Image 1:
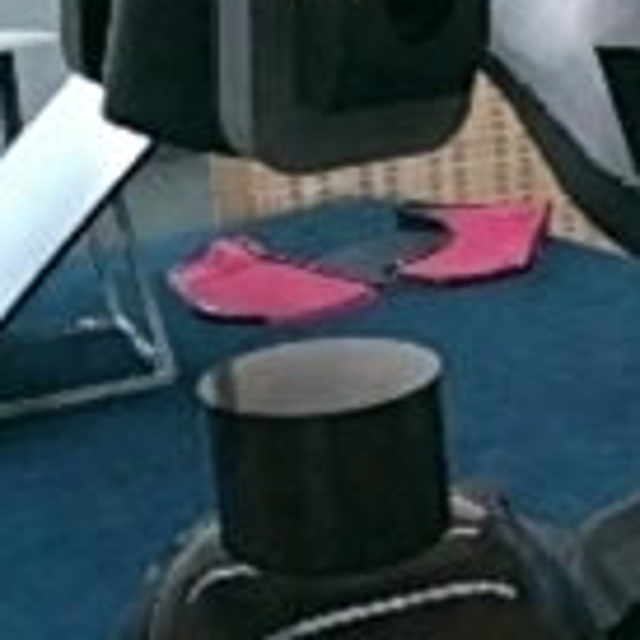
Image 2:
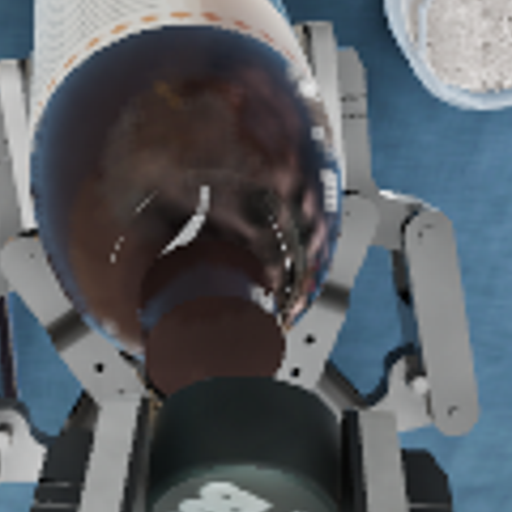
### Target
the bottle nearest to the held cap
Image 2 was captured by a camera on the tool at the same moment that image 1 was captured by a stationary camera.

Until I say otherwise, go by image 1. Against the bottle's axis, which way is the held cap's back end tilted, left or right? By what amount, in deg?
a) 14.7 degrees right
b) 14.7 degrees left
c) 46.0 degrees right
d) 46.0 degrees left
a
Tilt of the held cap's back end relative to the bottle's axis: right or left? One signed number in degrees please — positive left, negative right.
-14.7
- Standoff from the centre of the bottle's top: 24.7 mm
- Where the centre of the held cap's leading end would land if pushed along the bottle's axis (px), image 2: (226, 334)
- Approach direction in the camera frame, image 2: [-0.10, -0.66, 0.75]
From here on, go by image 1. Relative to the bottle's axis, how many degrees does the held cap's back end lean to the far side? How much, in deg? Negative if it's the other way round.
-2.3
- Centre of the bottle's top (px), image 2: (215, 353)
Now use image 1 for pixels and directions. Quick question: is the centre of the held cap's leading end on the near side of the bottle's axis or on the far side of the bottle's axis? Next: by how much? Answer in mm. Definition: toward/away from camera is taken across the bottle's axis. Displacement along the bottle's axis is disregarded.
Near side, 0.3 mm
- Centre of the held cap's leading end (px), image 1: (245, 132)
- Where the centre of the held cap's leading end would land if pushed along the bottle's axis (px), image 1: (275, 378)
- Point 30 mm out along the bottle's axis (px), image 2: (237, 477)
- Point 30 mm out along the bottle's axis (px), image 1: (285, 72)
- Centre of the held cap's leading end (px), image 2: (246, 433)
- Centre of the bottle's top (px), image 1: (318, 372)
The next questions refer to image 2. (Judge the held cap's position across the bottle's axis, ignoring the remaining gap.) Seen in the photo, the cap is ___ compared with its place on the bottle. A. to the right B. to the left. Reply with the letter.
A
